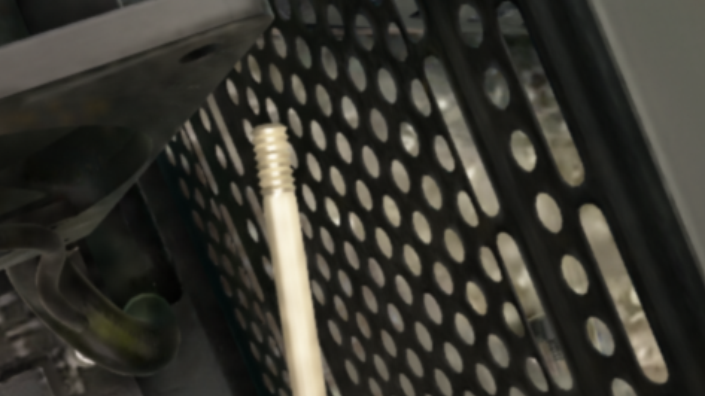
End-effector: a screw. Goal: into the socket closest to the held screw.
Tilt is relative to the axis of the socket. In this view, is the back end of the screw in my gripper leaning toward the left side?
Yes
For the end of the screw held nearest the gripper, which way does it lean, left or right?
left
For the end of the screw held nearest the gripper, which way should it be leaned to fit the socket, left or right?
right
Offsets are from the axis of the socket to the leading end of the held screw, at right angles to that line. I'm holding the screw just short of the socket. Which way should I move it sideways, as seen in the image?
Left.
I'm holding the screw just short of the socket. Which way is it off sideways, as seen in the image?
Right.
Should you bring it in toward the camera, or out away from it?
In toward the camera
